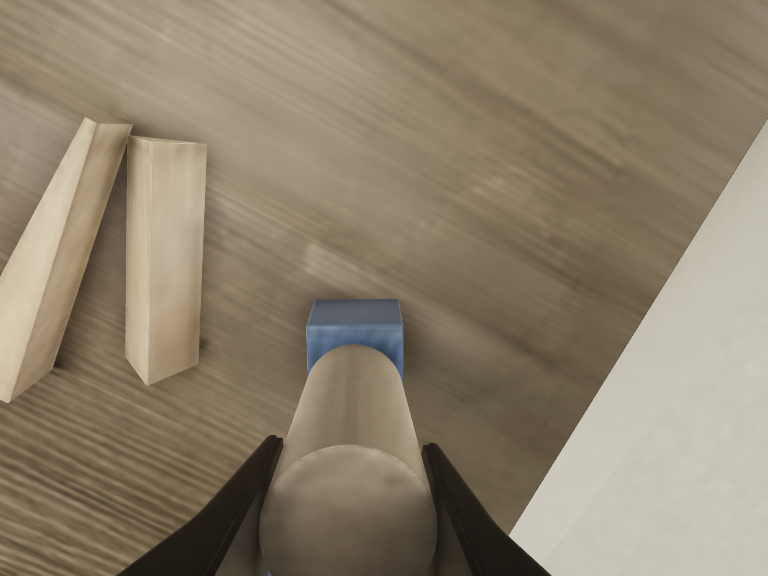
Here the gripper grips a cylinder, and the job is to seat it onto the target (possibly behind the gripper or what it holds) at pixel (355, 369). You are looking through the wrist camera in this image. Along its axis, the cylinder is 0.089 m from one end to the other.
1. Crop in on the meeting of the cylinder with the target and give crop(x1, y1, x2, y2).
crop(230, 196, 610, 576)
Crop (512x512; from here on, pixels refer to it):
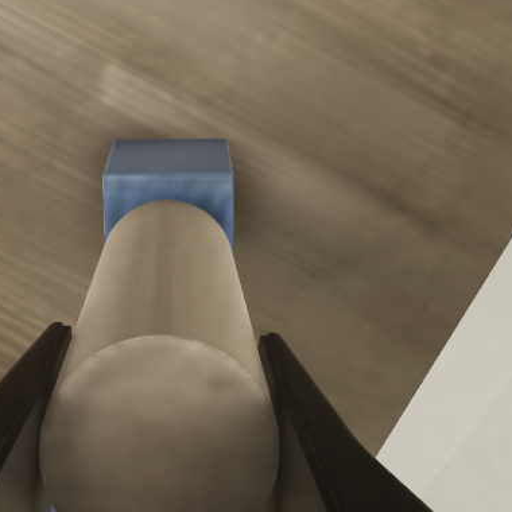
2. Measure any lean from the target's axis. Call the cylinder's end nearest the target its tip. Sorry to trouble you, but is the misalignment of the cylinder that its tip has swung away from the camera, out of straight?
Yes
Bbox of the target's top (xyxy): [101, 172, 233, 293]
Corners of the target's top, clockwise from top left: (101, 174), (233, 172), (233, 292), (105, 293)
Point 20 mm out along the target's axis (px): (166, 270)
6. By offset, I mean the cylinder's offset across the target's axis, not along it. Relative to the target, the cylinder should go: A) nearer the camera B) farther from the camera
A
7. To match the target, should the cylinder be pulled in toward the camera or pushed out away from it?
Pulled in
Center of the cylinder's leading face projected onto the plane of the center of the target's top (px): (167, 256)
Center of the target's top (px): (168, 234)
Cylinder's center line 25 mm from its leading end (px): (166, 297)
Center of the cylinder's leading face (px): (167, 264)
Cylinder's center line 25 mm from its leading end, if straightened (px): (164, 316)
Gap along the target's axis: 4.1 mm
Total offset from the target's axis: 5.5 mm
